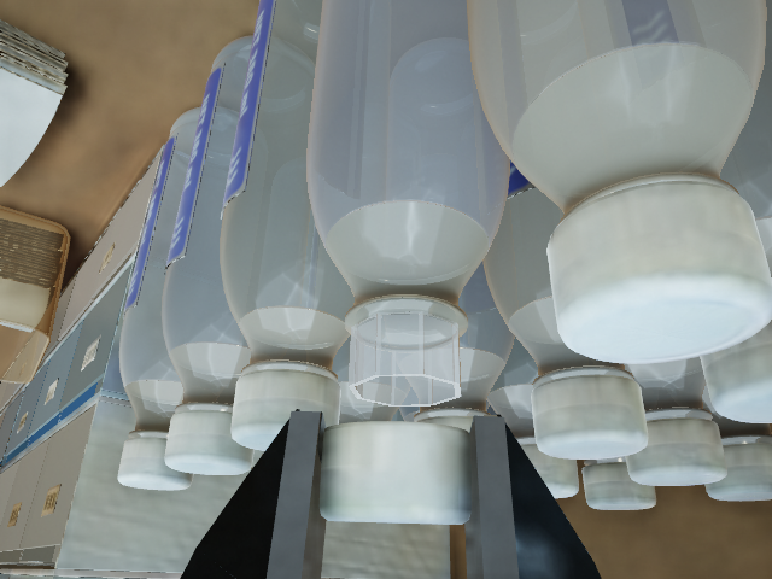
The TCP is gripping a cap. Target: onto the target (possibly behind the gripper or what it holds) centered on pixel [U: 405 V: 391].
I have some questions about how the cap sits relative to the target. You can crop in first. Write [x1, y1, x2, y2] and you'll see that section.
[280, 300, 520, 540]
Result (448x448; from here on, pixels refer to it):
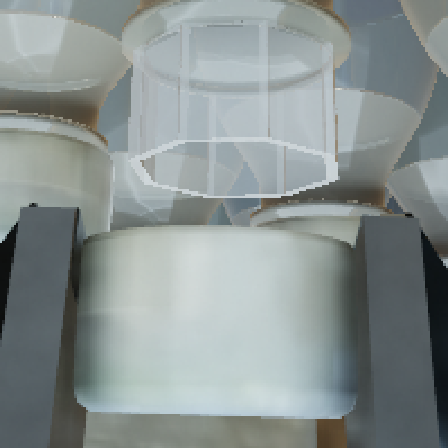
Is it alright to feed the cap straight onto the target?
Not yet. Tilt the cap's tail end 5 degrees closer to the camera, pivoting on its leading end. Move the cap 2.0 mm right and 2.7 mm farther from the camera. Then slide it straight on.
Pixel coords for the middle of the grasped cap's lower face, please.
x=217, y=247
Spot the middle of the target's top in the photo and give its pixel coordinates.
x=234, y=170
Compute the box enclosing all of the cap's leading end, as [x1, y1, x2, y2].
[78, 224, 356, 265]
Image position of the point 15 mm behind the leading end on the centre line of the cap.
x=215, y=384
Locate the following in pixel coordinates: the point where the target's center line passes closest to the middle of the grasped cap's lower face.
x=234, y=253
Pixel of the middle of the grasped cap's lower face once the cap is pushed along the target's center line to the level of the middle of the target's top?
x=219, y=163
